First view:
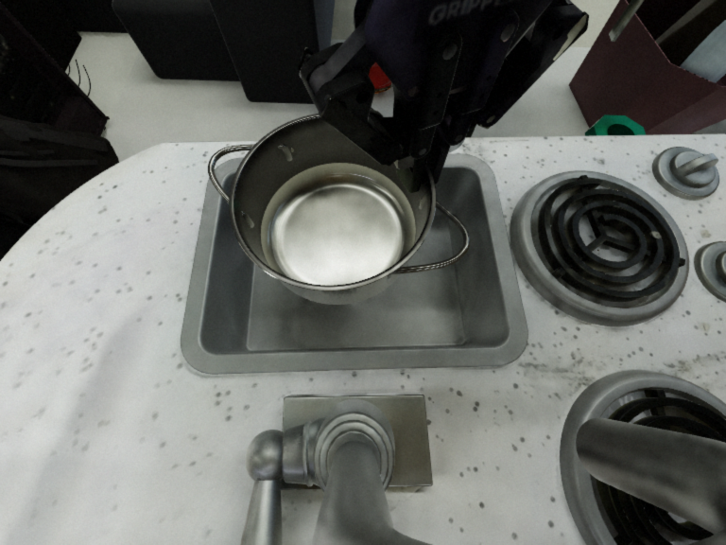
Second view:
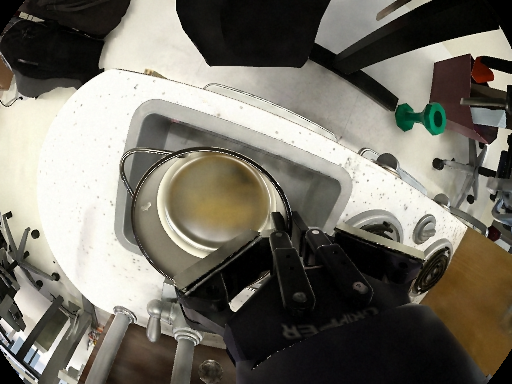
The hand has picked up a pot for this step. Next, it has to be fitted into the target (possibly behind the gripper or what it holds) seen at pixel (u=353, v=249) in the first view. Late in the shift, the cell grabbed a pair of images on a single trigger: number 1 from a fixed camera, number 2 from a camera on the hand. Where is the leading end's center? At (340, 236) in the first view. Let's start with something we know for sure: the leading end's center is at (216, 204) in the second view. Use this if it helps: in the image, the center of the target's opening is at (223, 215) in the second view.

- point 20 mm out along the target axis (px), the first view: (353, 238)
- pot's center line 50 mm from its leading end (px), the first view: (335, 201)
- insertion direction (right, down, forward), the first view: [-0.01, 0.35, 0.94]
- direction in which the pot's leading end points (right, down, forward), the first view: [0.00, 0.34, 0.94]
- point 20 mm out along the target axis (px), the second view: (222, 224)
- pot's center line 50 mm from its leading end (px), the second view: (209, 227)
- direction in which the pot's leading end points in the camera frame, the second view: [-0.06, -0.31, 0.95]
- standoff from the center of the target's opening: 3 mm
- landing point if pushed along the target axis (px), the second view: (217, 203)
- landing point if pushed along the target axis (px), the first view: (340, 237)
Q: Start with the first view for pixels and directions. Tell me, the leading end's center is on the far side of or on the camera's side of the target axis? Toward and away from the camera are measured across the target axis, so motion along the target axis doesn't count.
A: far side
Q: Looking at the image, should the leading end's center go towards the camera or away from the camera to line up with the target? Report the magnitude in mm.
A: towards, 12 mm
